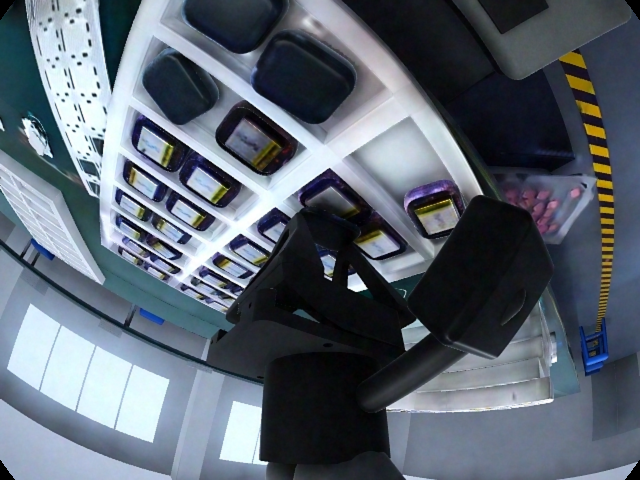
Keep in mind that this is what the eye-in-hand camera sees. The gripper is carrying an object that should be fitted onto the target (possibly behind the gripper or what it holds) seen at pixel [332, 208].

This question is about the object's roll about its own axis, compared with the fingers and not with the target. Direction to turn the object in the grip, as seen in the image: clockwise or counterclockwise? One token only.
clockwise
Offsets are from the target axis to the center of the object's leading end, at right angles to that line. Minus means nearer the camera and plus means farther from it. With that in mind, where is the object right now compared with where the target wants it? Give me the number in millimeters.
+19 mm
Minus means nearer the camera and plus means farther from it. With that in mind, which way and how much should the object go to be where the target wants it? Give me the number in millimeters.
-19 mm
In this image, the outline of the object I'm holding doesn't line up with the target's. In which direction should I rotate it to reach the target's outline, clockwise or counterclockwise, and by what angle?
Clockwise, 18°.
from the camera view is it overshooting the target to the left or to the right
to the left
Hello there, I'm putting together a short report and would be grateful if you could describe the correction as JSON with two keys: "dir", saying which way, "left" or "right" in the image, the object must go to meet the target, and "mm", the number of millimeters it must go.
{"dir": "right", "mm": 2}
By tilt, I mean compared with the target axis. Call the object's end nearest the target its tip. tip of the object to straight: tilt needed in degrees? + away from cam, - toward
+2°
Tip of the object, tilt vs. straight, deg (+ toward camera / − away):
2°
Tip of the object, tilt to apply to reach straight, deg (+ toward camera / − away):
-2°
